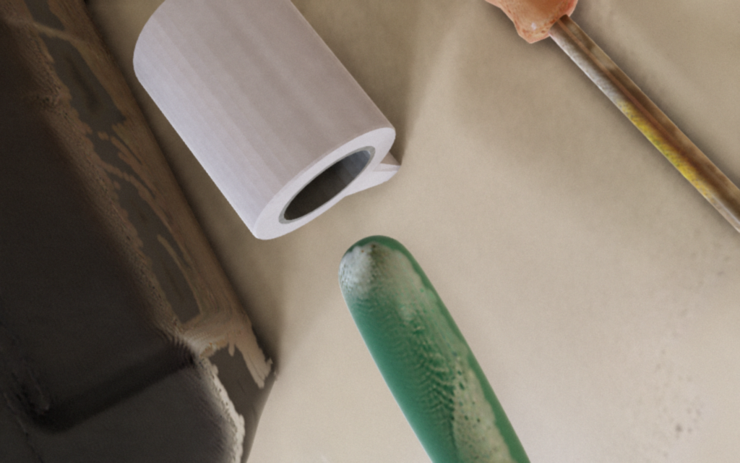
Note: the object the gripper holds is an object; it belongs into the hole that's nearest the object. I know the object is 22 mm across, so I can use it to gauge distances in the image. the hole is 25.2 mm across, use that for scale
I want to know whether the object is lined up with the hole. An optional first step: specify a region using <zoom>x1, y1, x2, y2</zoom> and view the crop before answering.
<zoom>160, 3, 620, 463</zoom>
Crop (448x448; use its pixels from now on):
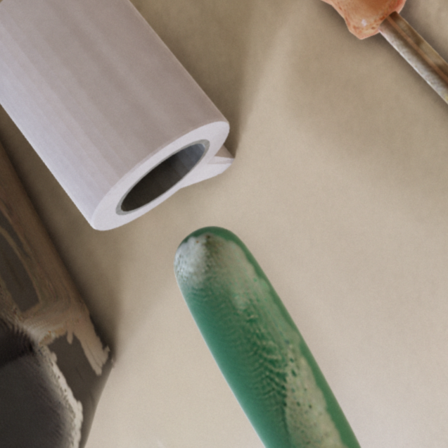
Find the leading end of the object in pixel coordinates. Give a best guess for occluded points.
(194, 232)
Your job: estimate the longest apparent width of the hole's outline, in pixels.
105 px
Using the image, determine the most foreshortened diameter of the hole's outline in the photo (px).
26 px
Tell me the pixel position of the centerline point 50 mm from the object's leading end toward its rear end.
(293, 406)
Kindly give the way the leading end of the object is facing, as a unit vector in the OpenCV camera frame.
[-0.48, -0.83, 0.27]
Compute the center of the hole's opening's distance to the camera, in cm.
13.3 cm
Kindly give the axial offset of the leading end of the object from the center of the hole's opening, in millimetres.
12.9 mm
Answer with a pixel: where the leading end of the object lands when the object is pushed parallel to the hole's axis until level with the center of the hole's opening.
(164, 195)
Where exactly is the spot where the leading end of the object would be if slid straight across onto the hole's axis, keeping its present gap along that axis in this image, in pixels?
(196, 220)
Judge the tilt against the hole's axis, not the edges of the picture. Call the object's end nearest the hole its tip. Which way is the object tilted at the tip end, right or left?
Right
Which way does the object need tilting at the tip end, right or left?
Left
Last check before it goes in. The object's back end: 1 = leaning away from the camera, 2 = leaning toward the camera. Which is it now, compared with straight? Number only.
2
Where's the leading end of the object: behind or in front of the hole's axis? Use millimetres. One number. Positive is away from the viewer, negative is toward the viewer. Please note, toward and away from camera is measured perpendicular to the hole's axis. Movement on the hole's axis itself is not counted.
15.2
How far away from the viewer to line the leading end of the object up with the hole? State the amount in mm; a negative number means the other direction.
-15.2
